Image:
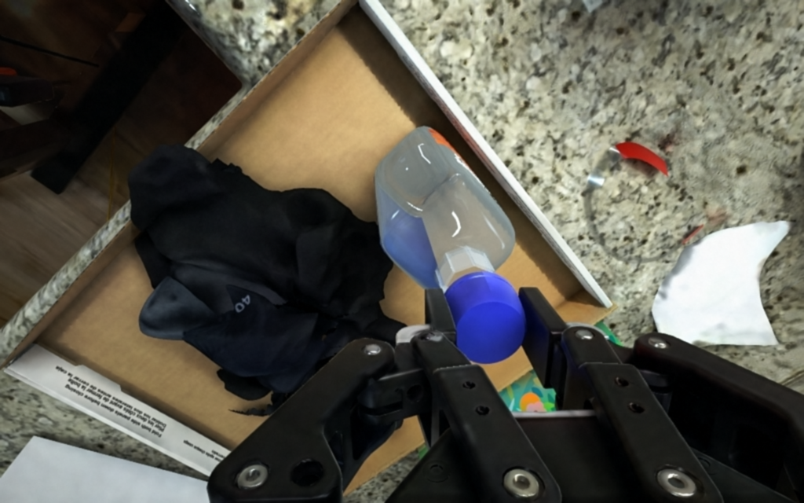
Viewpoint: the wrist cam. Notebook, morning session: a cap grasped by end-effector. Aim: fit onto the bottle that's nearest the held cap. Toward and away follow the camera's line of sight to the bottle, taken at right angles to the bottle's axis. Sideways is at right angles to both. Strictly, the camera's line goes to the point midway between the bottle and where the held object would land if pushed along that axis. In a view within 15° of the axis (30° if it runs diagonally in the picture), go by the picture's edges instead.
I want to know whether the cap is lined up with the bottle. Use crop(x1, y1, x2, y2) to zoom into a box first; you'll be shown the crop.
crop(430, 220, 560, 350)
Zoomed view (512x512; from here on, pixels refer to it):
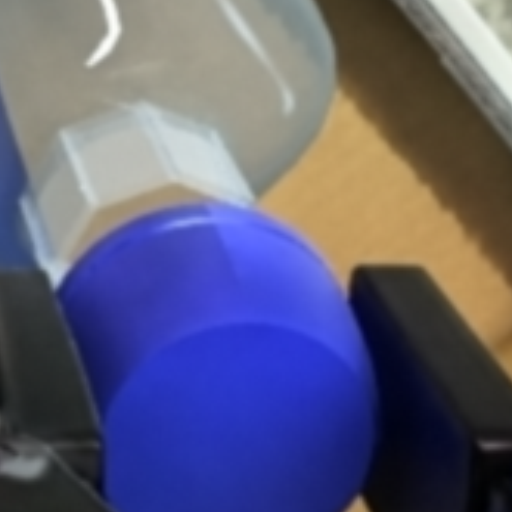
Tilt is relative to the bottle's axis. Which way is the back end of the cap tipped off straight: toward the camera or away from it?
The back end is tipped toward the camera.
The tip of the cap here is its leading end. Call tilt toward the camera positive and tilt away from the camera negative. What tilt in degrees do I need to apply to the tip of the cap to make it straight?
+9.1°
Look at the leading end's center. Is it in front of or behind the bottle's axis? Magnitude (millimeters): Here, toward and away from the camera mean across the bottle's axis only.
0 mm
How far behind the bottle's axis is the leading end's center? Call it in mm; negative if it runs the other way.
0
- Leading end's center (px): (190, 343)
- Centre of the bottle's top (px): (161, 273)
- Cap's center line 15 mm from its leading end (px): (222, 413)
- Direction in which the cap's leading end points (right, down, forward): [-0.03, -0.32, 0.95]
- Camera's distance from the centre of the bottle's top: 18.9 cm
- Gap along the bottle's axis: 14 mm
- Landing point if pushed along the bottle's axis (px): (158, 271)
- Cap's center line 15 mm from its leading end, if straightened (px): (230, 432)
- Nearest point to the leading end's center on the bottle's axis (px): (194, 345)
